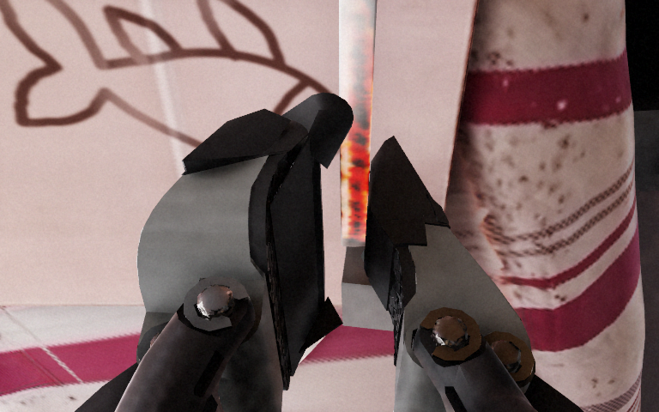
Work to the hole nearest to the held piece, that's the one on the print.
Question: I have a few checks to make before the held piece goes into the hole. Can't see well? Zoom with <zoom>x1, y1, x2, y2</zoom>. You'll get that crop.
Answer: <zoom>270, 140, 440, 310</zoom>
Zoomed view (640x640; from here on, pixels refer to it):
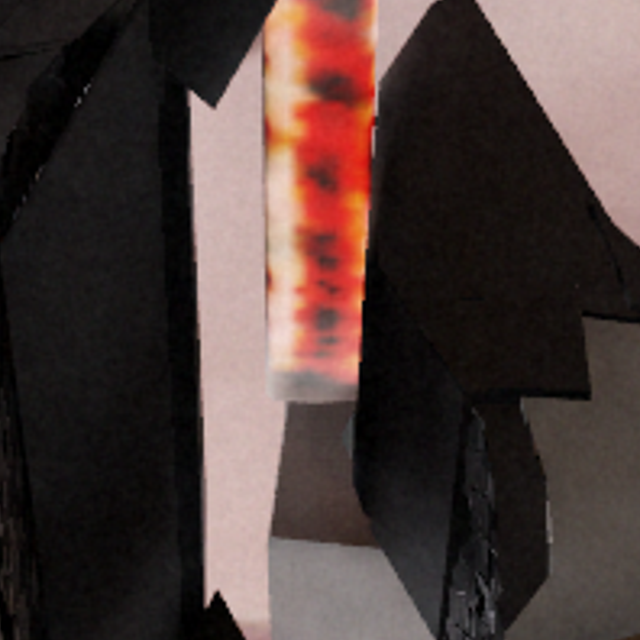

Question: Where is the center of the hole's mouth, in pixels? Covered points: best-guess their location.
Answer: (418, 438)

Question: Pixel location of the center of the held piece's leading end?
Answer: (315, 397)

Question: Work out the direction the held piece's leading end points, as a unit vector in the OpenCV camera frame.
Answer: [0.02, 0.70, 0.71]

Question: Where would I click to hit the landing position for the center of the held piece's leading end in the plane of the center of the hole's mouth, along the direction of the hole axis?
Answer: (315, 456)

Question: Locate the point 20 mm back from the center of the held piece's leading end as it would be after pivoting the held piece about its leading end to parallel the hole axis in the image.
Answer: (314, 217)

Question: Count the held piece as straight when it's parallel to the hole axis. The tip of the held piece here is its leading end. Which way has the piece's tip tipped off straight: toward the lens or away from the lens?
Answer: Toward the lens, by 8°.

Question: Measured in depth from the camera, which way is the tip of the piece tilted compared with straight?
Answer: Toward the camera

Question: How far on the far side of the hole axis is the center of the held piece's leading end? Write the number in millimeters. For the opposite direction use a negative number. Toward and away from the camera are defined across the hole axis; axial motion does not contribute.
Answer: -1.8

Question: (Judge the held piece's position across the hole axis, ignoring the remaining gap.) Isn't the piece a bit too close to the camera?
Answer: Yes
